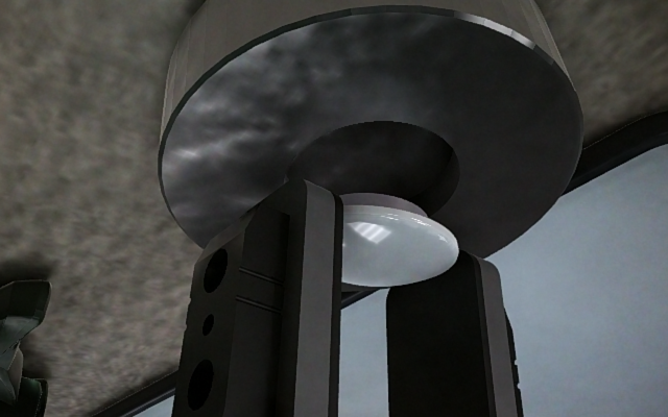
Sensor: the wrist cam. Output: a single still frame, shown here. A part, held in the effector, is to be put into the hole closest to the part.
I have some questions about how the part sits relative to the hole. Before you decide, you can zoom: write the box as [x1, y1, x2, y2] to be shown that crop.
[180, 0, 530, 350]
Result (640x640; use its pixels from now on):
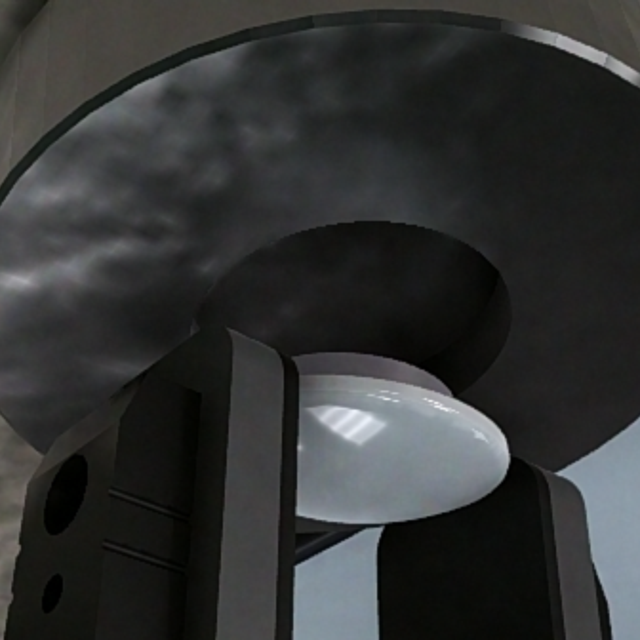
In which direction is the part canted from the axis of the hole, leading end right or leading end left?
right
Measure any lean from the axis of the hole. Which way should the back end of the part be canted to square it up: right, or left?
It should be canted right.
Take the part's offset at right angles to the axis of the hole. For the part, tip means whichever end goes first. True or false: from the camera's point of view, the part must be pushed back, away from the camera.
False
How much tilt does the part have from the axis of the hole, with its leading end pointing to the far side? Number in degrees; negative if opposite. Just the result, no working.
-11
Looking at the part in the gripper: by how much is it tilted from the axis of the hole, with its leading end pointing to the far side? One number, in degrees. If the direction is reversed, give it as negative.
-11
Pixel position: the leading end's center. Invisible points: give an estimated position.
[351, 399]
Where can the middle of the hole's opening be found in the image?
[351, 336]
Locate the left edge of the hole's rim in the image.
[192, 359]
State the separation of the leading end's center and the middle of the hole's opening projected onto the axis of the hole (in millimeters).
4.7 mm
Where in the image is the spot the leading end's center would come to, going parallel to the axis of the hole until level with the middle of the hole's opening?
[345, 360]
